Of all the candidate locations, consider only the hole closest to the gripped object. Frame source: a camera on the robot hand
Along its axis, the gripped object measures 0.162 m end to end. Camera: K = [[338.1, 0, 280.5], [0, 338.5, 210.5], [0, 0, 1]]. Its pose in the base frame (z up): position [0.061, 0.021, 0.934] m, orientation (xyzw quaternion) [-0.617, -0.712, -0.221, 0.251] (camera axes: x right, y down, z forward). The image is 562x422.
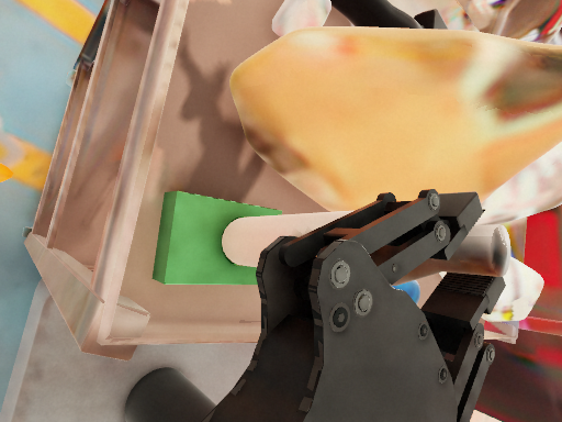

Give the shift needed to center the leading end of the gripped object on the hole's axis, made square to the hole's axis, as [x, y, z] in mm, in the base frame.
[0.0, 3.0, 0.0]
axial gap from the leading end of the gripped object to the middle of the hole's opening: 2.5 mm
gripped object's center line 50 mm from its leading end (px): [288, 242]
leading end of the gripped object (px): [242, 241]
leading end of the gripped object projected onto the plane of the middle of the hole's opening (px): [240, 240]
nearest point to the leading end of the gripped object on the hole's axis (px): [245, 241]
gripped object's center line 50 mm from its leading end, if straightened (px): [288, 247]
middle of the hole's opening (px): [243, 241]
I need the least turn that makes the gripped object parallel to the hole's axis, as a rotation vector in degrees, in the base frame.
[0, 3, 0]
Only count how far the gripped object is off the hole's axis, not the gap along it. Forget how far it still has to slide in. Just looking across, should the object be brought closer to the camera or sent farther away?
farther away
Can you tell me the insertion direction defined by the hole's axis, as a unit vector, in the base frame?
[0.00, 0.00, -1.00]
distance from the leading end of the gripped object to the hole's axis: 3.0 mm
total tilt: 3°
